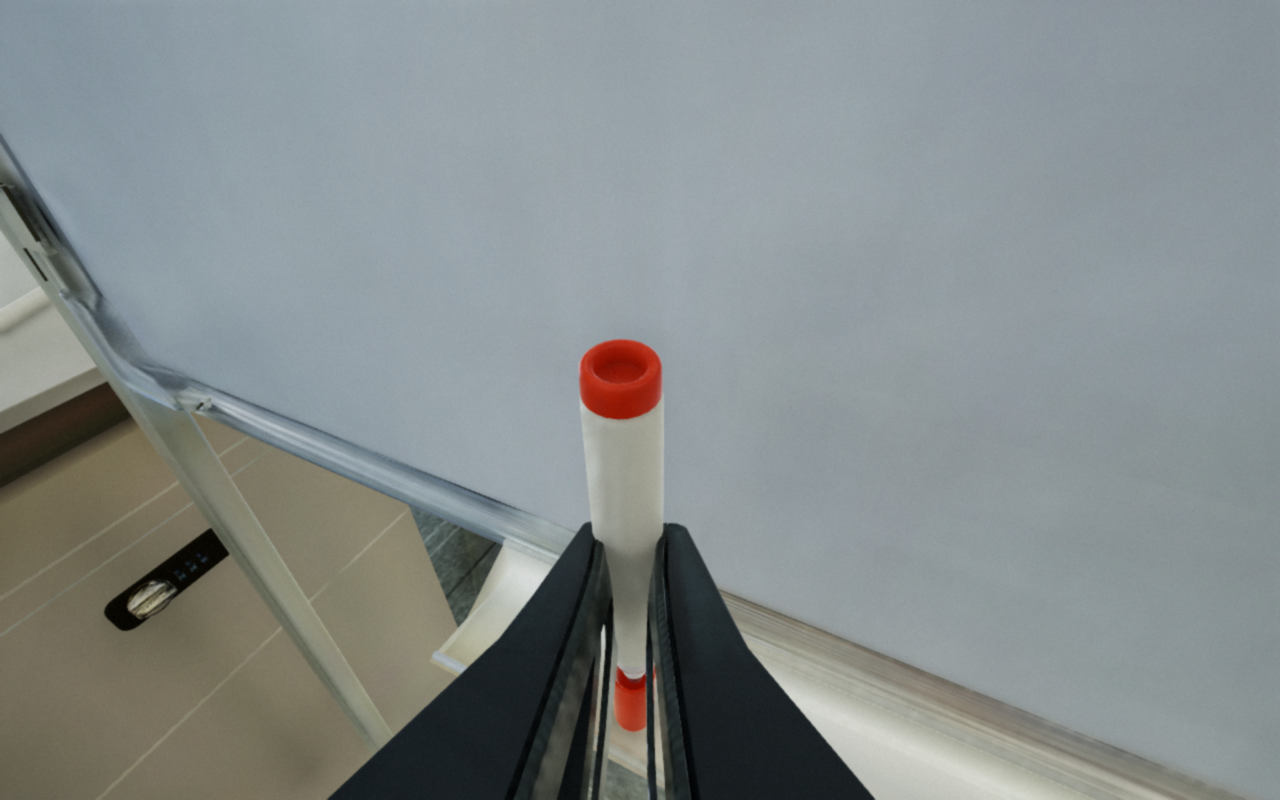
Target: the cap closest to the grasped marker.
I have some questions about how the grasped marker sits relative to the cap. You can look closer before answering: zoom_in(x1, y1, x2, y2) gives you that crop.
zoom_in(540, 570, 710, 740)
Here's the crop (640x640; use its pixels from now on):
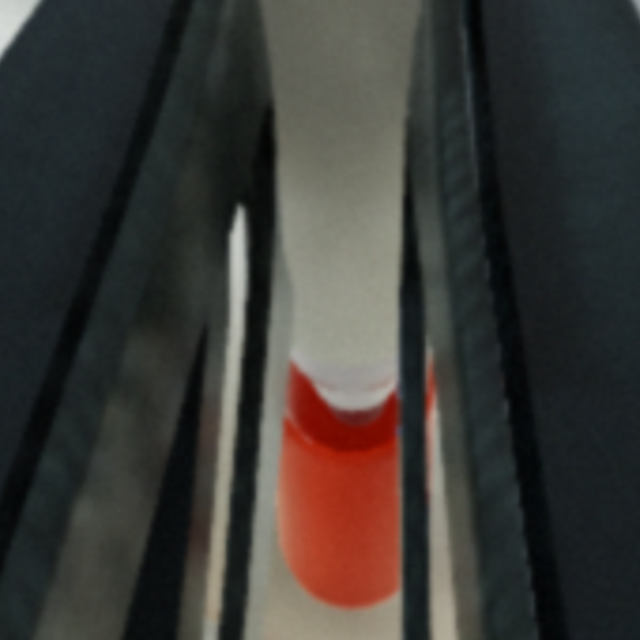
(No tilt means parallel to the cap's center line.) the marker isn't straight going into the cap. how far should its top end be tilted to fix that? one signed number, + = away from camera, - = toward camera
+4°
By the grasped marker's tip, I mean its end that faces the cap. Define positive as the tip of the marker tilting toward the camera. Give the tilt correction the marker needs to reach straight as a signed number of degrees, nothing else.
4
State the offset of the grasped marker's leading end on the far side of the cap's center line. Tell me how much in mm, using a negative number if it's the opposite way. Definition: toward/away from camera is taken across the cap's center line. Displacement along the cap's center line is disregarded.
-3.6
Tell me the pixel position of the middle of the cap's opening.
[352, 380]
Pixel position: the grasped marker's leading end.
[357, 413]
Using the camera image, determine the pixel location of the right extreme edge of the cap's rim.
[422, 377]
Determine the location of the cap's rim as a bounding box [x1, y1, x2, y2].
[282, 312, 422, 451]
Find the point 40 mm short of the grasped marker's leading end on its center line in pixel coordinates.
[342, 93]
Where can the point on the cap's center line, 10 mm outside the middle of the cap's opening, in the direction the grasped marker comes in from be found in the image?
[350, 301]
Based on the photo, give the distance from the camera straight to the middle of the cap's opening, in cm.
15.4 cm
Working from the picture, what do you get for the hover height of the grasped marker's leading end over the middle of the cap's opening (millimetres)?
3.0 mm
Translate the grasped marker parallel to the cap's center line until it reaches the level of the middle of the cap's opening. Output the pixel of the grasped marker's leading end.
[358, 435]
